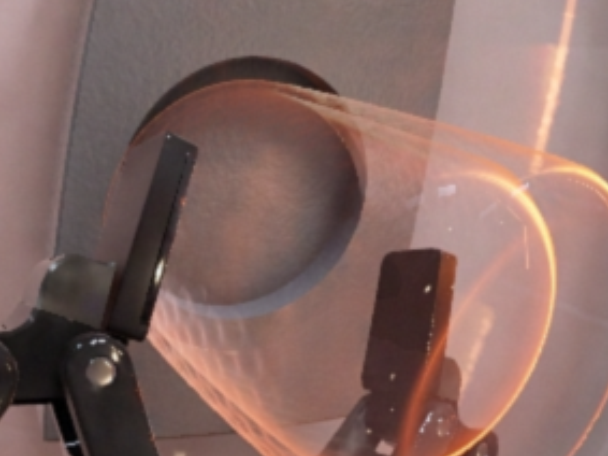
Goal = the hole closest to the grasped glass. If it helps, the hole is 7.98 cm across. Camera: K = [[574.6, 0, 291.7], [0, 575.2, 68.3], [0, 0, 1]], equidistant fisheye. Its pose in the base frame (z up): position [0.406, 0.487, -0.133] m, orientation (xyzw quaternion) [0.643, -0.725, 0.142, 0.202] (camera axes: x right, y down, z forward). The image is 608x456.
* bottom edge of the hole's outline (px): [256, 316]
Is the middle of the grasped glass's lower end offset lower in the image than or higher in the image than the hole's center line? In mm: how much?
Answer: lower, 4.3 mm
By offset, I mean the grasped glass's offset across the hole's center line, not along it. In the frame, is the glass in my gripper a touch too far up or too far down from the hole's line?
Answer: down
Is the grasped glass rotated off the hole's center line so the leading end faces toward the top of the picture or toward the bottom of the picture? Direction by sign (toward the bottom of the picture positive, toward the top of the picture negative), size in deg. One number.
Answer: 2
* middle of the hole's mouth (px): [254, 194]
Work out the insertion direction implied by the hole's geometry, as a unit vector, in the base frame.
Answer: [0.00, 0.00, -1.00]
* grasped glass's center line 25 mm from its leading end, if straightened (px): [291, 257]
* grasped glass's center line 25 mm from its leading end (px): [292, 253]
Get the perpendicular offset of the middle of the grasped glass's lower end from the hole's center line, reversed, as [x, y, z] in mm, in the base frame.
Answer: [3.4, -8.6, 0.0]
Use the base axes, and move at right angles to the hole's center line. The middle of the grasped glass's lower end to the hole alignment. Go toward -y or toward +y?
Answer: -y
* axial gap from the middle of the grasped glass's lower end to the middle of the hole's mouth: 13.2 mm
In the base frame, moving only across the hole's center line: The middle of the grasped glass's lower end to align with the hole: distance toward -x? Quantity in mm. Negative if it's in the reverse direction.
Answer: -3.4
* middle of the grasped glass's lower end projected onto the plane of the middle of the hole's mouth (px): [228, 212]
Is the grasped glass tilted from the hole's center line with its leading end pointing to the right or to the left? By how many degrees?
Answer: left, 1 degree
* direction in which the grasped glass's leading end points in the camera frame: [-0.49, -0.01, 0.87]
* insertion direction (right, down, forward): [-0.48, -0.05, 0.88]
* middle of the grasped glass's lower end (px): [246, 226]
